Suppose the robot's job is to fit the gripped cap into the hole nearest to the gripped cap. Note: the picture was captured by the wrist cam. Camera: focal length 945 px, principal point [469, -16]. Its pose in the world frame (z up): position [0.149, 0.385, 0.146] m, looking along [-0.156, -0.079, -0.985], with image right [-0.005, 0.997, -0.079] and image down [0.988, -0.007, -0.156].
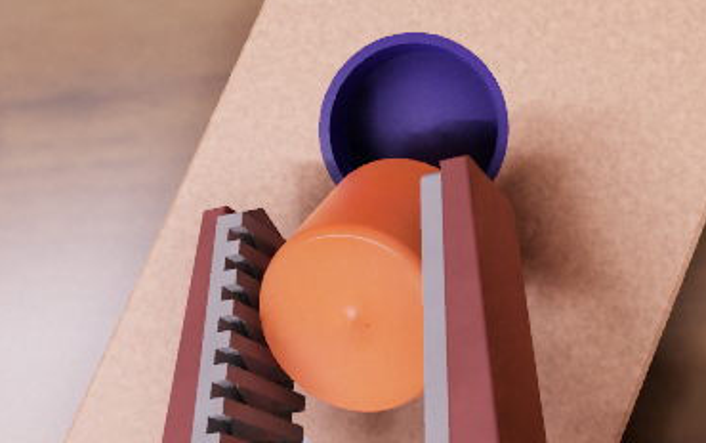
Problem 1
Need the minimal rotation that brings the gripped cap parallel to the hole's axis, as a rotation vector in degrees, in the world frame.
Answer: [-9, -19, 0]

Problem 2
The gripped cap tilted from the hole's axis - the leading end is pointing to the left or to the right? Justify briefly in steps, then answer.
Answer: Leading end at [404, 241]
20 mm back along its center line: [362, 305]
If it were straight, that would be at [383, 258]
The difference has a component of 22.2 px to the left
At about 7.31 px/mm, that's 22.2 / 7.31 = 3.0 mm
Its rear end leans asin(3.0 / 20) = 9° that way, so its leading end points to the right
Answer: right

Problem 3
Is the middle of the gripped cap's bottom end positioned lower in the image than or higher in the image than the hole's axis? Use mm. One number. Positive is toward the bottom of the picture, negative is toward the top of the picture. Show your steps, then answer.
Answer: Leading end at [404, 241], hole at [412, 127]
Gap along the axis ≈ 5.1 mm
Pushed straight in, it lands at [409, 238]
Its miss has a component of 110.6 px toward the bottom of the picture
Scale that way ≈ 6.28 px/mm
Offset = 110.6 / 6.28 = 17.6 mm
Answer: 17.6

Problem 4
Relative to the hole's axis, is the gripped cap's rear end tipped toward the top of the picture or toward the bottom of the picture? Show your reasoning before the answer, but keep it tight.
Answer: Leading end at [404, 241]
20 mm back along its center line: [362, 305]
If it were straight, that would be at [383, 258]
The difference has a component of 48.5 px toward the bottom of the picture
At about 7.67 px/mm, that's 48.5 / 7.67 = 6.3 mm
Its rear end leans asin(6.3 / 20) = 18° that way, so its leading end points toward the top of the picture
Answer: down

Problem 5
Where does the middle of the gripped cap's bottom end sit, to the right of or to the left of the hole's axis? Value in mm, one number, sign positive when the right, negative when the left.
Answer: -0.4

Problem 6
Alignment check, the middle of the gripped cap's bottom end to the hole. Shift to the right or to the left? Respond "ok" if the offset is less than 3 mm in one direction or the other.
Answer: ok

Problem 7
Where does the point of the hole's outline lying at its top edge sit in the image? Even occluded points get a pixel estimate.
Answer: [413, 42]

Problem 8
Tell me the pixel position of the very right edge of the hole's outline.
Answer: [497, 127]

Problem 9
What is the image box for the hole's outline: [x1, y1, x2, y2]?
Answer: [329, 43, 497, 214]

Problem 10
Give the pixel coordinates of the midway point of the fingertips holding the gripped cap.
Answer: [360, 214]

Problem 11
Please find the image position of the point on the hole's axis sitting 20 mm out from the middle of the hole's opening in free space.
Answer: [393, 126]

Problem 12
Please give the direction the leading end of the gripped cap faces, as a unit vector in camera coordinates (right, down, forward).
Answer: [0.22, -0.17, 0.96]
